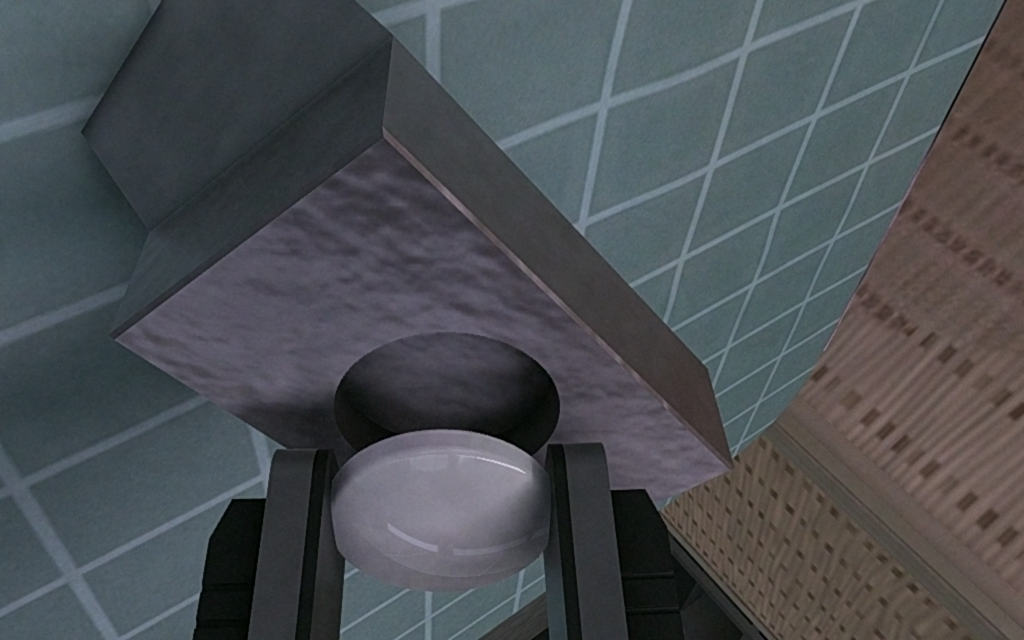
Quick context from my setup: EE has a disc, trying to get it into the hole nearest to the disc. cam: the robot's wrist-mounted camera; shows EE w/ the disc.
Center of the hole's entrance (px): (447, 412)
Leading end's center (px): (443, 477)
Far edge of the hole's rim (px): (446, 481)
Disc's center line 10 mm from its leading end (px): (442, 539)
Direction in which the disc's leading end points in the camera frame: [-0.04, -0.64, 0.77]
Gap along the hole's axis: 6.3 mm
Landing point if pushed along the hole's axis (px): (443, 440)
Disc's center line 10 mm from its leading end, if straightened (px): (442, 542)

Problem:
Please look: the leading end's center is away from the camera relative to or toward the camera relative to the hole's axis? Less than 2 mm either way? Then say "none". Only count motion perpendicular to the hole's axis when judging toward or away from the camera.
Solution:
Away

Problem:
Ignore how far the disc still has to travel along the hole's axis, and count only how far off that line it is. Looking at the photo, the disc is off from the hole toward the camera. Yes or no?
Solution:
No

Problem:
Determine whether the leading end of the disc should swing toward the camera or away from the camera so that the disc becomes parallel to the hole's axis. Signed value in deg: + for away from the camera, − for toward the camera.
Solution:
-4

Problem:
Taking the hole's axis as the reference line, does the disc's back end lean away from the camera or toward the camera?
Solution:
Toward
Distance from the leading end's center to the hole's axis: 5.8 mm
